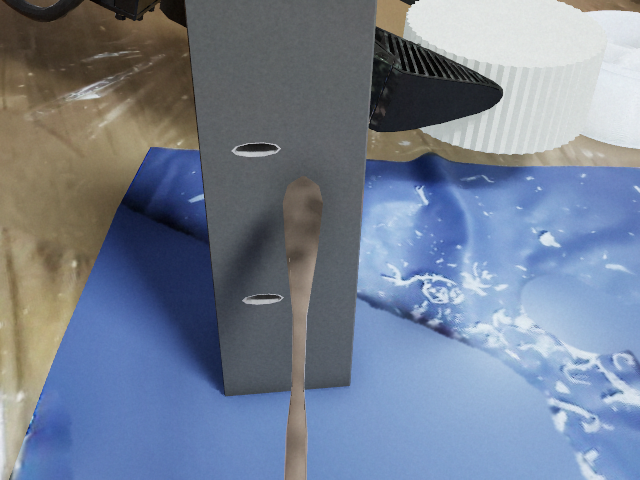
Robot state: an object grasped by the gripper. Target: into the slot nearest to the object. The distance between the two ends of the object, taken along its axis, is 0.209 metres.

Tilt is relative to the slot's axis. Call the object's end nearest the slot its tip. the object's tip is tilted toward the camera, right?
yes
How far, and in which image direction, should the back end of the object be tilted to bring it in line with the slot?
7° to the right
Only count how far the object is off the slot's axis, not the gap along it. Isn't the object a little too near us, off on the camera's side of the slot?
No
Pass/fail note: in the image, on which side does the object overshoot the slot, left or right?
Right
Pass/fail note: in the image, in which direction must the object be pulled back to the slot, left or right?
Left
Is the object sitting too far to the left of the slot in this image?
No
